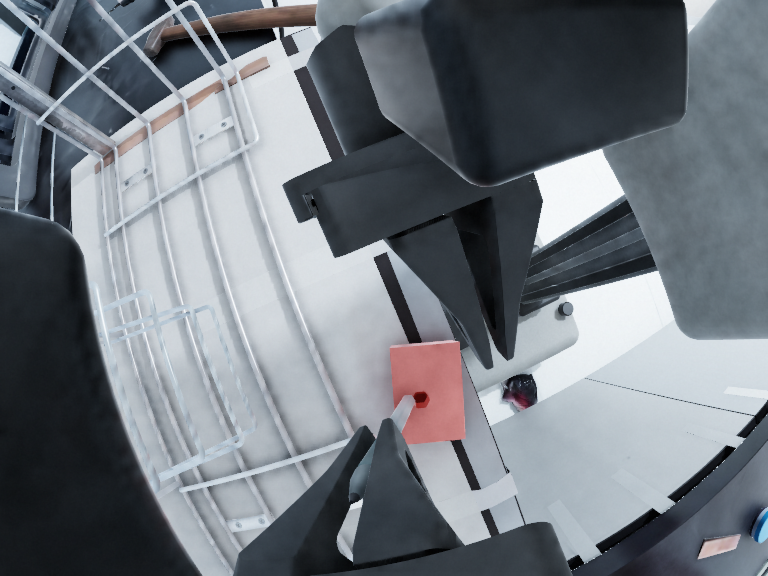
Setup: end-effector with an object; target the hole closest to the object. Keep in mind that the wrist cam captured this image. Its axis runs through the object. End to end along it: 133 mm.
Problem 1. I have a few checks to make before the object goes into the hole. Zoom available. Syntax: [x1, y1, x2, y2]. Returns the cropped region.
[350, 350, 450, 450]
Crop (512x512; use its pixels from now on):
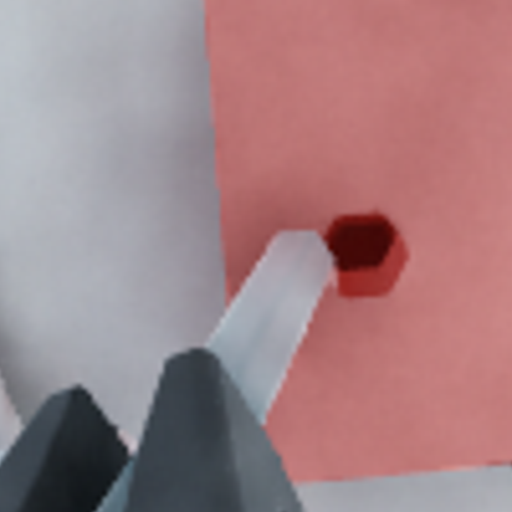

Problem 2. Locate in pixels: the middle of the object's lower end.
(298, 261)

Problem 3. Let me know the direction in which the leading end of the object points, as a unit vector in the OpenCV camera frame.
[0.18, 0.10, 0.98]

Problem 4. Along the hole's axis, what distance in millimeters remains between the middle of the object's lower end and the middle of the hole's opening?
Can't tell exactly from nearly end-on: roughly 0 to 16 mm. A side view would help.

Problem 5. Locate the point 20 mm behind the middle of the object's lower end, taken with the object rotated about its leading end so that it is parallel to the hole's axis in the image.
(301, 297)

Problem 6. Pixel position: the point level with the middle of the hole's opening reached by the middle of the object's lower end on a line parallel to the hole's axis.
(298, 254)

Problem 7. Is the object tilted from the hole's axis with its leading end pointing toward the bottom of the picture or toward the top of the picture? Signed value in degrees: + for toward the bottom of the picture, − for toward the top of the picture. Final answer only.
-1

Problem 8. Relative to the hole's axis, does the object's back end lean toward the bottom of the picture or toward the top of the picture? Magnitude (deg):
Down, 1°

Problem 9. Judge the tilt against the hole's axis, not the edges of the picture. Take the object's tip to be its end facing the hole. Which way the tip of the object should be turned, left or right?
It should be turned to the left.

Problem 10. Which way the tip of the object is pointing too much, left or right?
It points too much to the right.
